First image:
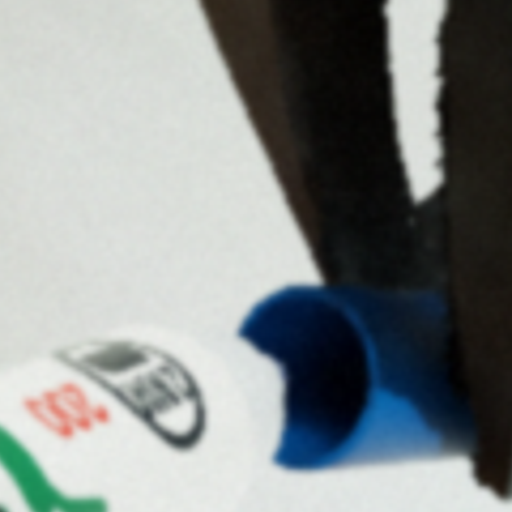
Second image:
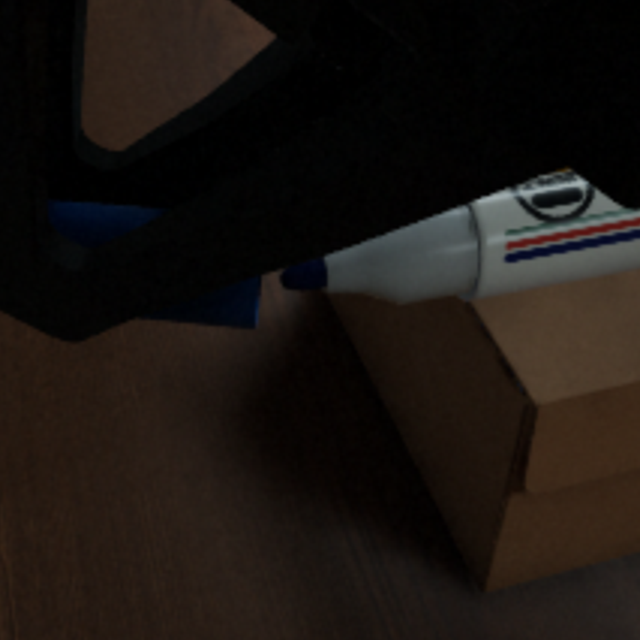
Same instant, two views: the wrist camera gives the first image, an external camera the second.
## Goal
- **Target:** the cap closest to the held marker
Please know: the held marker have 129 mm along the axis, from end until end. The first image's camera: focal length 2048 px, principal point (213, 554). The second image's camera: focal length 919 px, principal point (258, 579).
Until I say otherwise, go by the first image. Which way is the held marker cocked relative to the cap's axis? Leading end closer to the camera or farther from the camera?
Farther

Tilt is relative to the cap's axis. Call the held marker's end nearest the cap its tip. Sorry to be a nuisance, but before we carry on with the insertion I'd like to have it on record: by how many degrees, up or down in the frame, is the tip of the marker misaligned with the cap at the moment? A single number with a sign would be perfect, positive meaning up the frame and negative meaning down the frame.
+9°

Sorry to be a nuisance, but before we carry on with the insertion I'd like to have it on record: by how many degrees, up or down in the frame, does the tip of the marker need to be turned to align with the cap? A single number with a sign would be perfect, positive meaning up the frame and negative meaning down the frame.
-9°

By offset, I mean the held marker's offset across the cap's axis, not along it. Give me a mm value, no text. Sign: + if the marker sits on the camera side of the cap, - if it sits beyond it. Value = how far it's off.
-1
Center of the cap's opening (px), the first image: (300, 378)
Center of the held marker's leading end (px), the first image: (273, 374)
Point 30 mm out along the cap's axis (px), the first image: (59, 380)
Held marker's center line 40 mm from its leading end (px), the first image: (78, 470)
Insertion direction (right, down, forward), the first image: [0.60, -0.07, 0.80]
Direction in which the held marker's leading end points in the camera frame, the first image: [0.34, -0.23, 0.91]
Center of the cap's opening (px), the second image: (260, 274)
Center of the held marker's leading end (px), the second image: (279, 280)
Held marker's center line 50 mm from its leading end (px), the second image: (602, 221)
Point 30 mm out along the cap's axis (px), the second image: (467, 294)
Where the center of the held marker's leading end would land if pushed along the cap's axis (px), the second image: (259, 278)
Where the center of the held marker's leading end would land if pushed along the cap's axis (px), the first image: (293, 374)
